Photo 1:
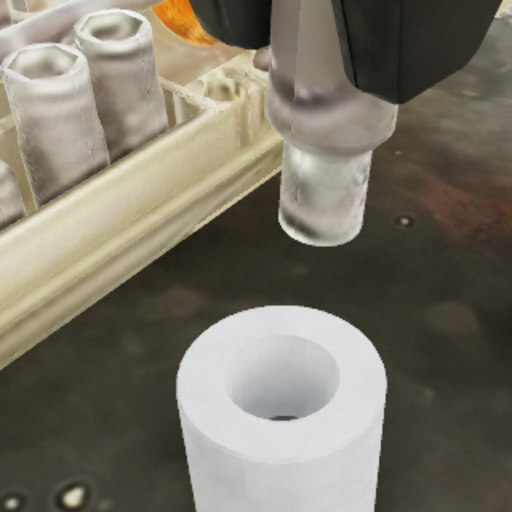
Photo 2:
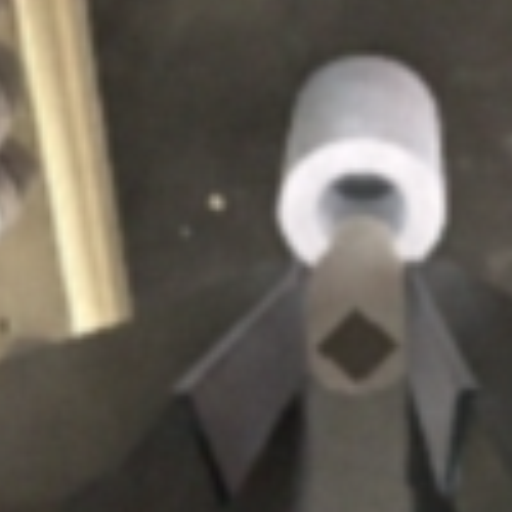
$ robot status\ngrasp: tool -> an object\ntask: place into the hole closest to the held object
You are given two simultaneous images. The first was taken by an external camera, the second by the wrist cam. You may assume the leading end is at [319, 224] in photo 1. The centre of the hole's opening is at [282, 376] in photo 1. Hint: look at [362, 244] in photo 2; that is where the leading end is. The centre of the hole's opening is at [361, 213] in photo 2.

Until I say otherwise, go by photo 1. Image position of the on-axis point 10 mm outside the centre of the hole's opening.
[280, 311]
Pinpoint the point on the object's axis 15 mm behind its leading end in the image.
[334, 81]
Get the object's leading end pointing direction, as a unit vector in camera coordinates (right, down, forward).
[-0.13, 0.73, 0.67]
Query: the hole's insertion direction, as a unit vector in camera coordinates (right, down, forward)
[-0.05, 0.66, 0.75]
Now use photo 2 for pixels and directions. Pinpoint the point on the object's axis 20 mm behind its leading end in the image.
[358, 323]
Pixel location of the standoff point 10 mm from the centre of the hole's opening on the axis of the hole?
[359, 250]
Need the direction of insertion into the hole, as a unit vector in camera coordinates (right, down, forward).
[-0.02, -0.50, 0.87]
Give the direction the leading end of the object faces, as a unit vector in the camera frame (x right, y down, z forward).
[-0.02, -0.39, 0.92]
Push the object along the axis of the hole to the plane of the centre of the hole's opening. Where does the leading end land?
[364, 175]
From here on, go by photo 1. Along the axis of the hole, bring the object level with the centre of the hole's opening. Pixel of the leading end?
[318, 348]
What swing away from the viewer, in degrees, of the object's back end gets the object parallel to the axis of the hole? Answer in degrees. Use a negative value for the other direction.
-5
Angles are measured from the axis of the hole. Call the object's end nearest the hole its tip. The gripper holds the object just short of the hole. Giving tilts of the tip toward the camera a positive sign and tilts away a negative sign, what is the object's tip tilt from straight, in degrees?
+5°
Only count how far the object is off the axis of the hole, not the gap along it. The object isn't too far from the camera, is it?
Yes, it is.
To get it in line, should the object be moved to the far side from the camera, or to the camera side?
To the camera side, 4.3 mm.
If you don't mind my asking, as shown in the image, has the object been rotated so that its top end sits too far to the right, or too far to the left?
Its top end sits 5° too far to the right.
